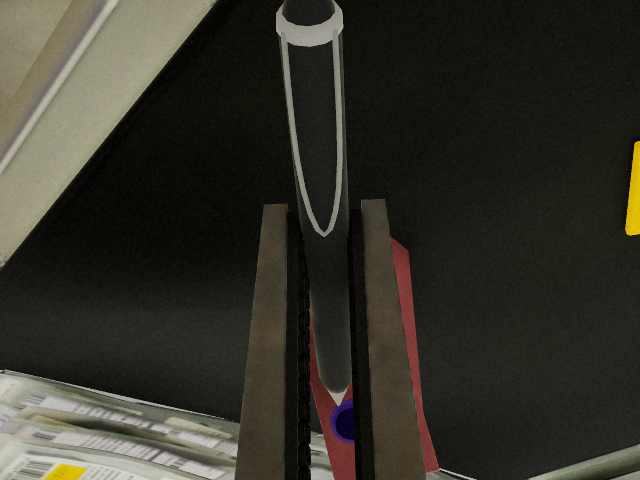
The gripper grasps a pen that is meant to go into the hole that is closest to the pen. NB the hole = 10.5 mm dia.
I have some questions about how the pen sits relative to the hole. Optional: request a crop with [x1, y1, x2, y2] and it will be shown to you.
[280, 330, 400, 450]
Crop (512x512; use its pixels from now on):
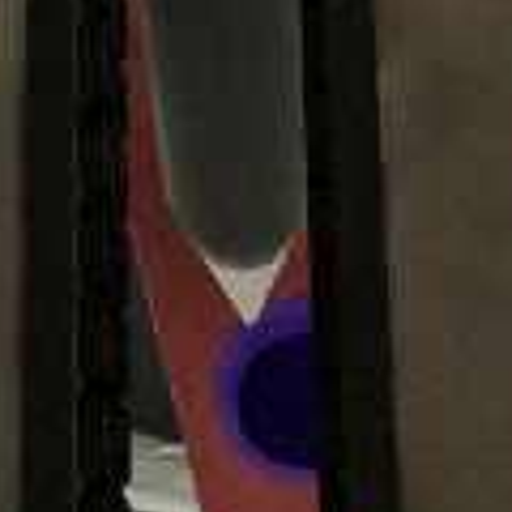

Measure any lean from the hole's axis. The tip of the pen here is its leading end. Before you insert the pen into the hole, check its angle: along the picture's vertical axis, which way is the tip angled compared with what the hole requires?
Down

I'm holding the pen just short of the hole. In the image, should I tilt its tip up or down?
Up

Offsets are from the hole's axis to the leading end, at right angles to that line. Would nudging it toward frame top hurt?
Yes

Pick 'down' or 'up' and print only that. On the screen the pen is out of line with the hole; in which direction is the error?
up

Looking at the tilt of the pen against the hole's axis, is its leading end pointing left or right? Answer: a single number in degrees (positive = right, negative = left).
+0.6

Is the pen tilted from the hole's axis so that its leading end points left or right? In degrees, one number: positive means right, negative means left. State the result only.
+0.6

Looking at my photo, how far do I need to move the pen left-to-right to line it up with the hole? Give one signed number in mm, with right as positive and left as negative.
+3.5 mm

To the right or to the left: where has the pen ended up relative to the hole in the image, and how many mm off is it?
To the left, 3.5 mm

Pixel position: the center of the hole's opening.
[305, 389]

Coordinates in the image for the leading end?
[250, 318]

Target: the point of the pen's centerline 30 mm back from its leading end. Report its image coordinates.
[233, 103]

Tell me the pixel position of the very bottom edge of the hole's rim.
[305, 469]

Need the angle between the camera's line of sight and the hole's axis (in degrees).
2.7°

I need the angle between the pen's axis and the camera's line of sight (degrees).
24.1°

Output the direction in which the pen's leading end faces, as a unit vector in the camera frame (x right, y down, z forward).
[0.05, 0.60, 0.80]

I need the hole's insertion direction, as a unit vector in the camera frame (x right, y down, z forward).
[0.05, 0.29, 0.96]

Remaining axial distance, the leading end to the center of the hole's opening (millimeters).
Unclear from nearly end-on: about 0 to 22 mm. A side view would settle it.

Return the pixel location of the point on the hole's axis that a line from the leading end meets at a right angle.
[304, 383]

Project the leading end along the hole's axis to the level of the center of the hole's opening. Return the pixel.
[252, 326]

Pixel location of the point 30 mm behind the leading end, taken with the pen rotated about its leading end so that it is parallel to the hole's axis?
[238, 281]
